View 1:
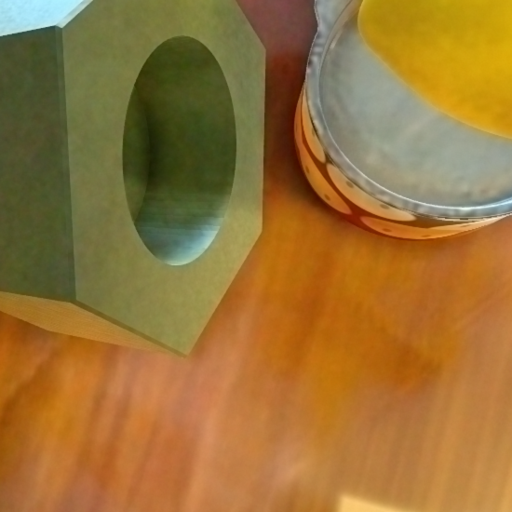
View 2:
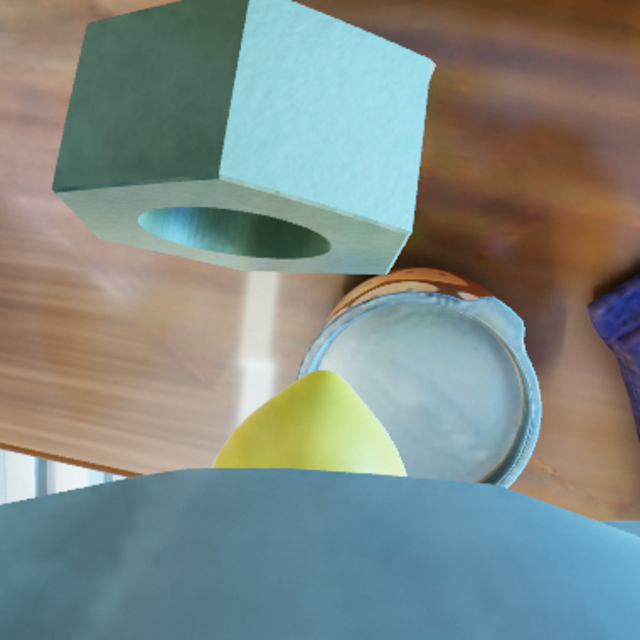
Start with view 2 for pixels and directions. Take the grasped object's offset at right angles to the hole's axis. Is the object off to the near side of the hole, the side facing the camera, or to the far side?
near

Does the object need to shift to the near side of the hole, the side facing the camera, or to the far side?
far

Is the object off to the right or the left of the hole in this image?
The right

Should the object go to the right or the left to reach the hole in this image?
The left

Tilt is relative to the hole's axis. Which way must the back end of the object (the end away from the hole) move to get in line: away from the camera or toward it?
Away from the camera

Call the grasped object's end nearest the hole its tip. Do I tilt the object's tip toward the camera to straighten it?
Yes.
